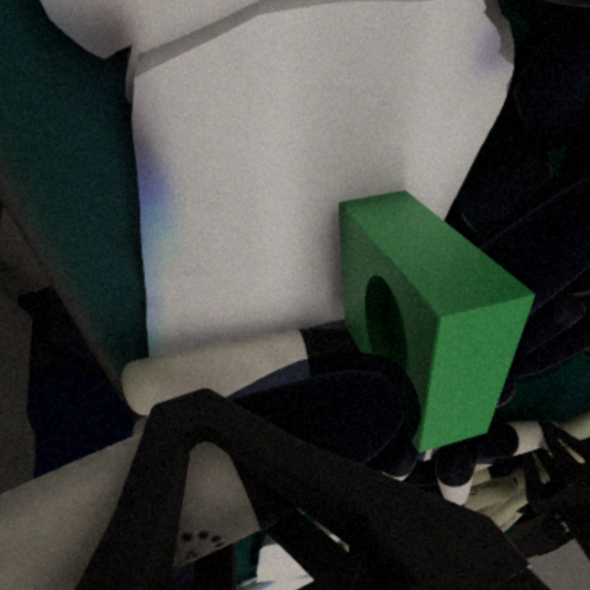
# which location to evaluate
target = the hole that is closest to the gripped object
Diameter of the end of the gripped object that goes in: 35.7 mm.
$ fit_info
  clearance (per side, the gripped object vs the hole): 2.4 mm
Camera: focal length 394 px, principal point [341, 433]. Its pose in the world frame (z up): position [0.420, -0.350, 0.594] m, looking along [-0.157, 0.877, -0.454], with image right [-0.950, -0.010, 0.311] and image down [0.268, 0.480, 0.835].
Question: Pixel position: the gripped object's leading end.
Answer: [398, 395]
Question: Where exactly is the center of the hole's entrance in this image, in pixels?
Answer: [384, 333]
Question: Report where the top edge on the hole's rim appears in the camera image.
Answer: [371, 277]
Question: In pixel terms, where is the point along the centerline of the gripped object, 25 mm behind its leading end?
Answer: [330, 425]
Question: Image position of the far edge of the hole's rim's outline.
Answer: [369, 341]
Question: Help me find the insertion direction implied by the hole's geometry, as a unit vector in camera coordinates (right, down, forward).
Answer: [0.95, -0.27, 0.16]
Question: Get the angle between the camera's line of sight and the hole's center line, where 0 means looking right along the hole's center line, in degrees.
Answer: 71.5
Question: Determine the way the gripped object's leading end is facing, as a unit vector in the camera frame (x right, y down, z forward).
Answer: [0.86, -0.39, 0.32]
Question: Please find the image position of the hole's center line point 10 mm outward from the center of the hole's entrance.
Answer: [358, 340]
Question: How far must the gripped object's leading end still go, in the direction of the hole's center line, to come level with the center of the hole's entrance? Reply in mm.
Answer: 6.9 mm
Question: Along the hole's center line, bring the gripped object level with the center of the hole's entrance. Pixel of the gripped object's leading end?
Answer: [418, 389]
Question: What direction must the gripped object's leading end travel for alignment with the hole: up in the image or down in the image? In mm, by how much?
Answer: 21.2 mm up
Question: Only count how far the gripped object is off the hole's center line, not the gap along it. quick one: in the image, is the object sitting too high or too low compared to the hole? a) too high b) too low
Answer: b
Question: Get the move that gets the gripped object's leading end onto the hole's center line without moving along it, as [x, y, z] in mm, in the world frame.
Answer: [0.0, 4.6, -29.4]
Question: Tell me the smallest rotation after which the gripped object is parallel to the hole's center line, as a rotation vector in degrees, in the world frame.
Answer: [0, 12, 5]
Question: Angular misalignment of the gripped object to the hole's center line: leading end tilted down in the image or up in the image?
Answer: up
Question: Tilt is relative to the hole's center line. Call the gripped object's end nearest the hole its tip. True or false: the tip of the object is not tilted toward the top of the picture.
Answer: False
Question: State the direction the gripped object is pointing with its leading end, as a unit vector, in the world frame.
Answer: [-0.98, 0.08, -0.21]
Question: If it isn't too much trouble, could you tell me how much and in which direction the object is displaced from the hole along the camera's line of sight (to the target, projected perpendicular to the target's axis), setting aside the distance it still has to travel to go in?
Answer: 21.0 mm toward the camera
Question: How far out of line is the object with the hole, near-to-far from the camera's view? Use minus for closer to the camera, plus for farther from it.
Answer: -21.0 mm
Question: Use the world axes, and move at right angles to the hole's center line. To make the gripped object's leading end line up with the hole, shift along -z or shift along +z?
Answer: -z
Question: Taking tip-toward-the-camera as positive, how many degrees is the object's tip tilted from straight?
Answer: -10.8 degrees
